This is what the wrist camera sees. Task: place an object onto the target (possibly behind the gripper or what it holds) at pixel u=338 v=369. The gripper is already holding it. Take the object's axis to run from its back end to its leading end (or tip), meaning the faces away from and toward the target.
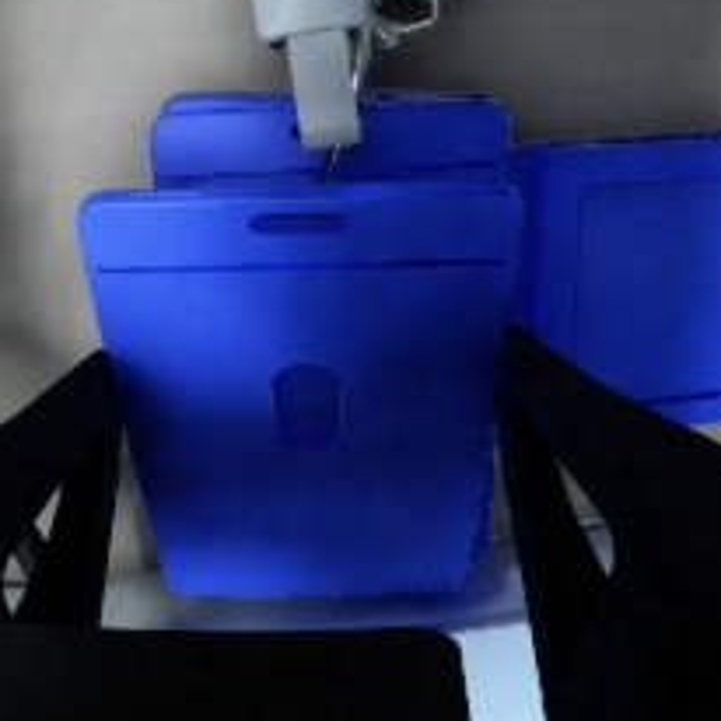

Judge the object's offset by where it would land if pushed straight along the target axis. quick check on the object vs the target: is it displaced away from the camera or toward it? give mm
away from the camera, 2.5 mm
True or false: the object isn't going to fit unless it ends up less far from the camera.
True
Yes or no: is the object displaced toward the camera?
No
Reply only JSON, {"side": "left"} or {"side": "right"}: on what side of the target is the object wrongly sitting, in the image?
{"side": "left"}
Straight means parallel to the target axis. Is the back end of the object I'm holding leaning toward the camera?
No.
